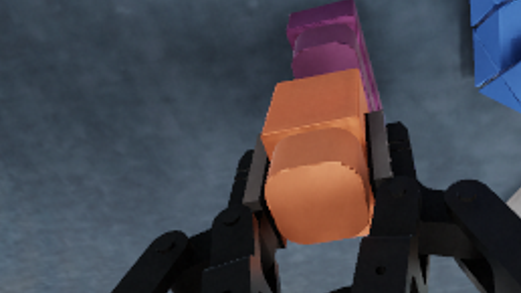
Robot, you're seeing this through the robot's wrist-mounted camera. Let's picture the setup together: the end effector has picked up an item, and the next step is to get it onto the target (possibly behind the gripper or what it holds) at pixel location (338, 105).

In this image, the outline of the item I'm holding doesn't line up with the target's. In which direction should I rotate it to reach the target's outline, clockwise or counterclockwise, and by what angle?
Counterclockwise, 2°.

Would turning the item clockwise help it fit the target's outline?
No.

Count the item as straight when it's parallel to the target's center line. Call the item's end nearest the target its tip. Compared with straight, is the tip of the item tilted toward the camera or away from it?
The tip is tilted 5° away from the camera.
